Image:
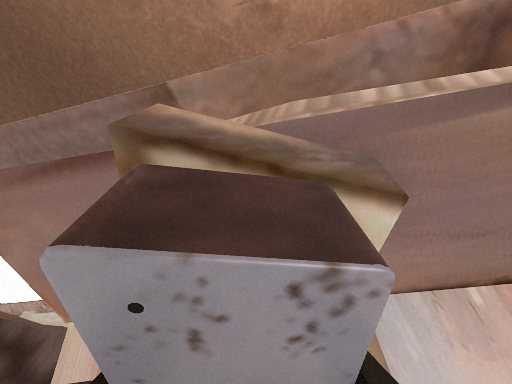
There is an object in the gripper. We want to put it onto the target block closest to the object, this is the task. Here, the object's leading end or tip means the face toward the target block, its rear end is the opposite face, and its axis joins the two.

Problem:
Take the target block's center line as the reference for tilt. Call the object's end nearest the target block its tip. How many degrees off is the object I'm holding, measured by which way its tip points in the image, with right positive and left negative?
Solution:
-7°
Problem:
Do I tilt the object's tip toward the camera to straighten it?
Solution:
Yes.
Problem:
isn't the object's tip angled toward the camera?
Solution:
no
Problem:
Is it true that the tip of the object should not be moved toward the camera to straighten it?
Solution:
No
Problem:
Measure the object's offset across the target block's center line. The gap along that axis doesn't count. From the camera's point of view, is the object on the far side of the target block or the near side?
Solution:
The near side
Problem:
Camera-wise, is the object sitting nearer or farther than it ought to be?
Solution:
nearer
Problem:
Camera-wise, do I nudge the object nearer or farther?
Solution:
farther
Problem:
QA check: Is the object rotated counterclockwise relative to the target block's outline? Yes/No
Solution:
Yes
